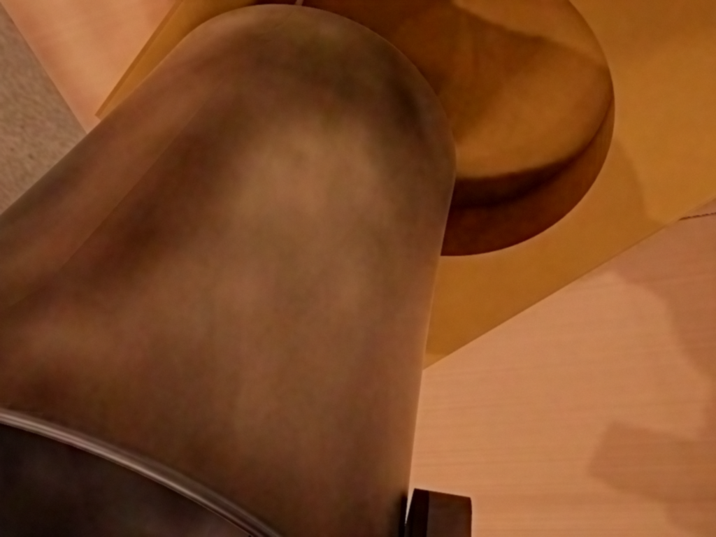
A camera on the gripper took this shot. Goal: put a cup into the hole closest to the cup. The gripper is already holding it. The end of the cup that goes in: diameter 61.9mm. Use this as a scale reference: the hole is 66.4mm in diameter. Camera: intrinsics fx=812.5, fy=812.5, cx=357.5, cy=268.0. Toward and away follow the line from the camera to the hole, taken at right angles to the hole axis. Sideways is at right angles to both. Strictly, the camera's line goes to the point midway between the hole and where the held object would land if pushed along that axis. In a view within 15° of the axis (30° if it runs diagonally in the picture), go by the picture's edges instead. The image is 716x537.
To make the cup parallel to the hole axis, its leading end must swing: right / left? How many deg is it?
1° right
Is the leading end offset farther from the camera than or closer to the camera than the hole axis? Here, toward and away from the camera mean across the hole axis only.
farther
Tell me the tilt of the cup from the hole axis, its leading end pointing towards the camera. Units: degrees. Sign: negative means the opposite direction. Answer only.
1
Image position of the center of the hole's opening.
(431, 120)
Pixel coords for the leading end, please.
(304, 146)
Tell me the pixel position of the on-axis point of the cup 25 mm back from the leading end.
(264, 224)
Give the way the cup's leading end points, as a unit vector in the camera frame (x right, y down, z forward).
[0.23, -0.65, 0.72]
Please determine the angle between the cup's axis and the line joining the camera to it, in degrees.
37
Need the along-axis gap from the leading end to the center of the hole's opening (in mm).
4.5
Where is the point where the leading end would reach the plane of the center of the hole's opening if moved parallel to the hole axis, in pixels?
(311, 134)
